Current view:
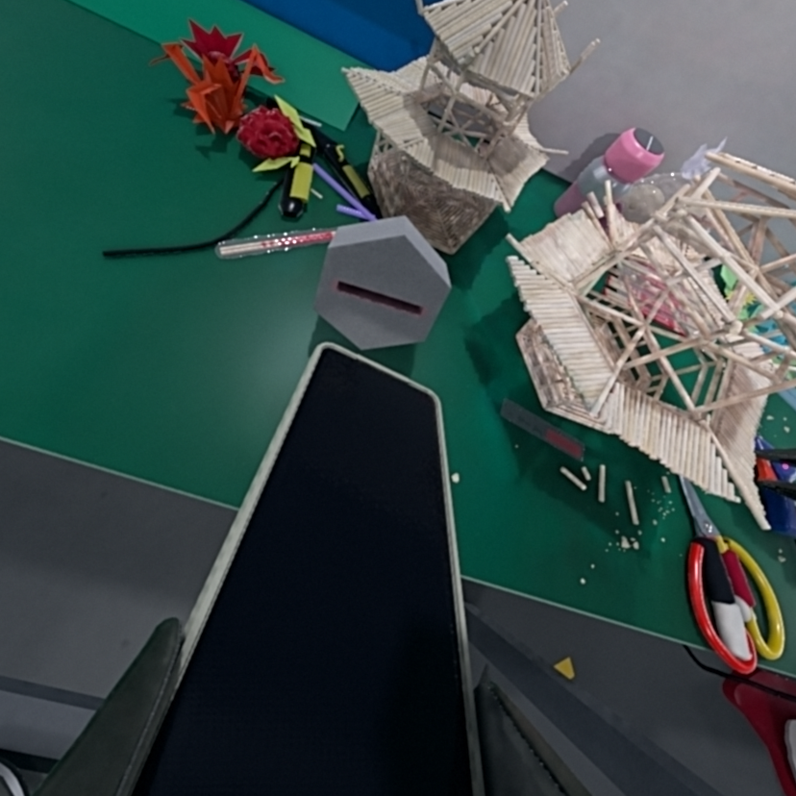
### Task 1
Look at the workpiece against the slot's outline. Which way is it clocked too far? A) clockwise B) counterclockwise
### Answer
A
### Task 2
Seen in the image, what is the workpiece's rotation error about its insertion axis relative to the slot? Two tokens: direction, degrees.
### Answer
clockwise 11
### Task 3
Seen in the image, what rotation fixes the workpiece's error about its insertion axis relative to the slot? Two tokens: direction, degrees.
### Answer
anticlockwise 11
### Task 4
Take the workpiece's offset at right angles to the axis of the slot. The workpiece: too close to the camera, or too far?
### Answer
Too close
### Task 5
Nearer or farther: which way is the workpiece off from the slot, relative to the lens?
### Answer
Nearer
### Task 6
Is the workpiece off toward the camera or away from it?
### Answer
toward
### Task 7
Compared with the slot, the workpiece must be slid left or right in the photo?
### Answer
Left
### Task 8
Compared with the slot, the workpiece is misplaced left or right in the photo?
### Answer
Right
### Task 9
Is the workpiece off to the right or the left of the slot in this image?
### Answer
The right
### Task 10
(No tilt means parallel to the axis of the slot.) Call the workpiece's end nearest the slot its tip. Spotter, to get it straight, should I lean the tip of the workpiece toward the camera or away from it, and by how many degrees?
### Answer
Toward the camera, 6°
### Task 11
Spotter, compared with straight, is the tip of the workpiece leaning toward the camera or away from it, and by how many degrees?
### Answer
Away from the camera, 6°
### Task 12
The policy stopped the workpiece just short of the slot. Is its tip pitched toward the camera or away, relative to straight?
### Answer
Its tip is pitched away from the camera.
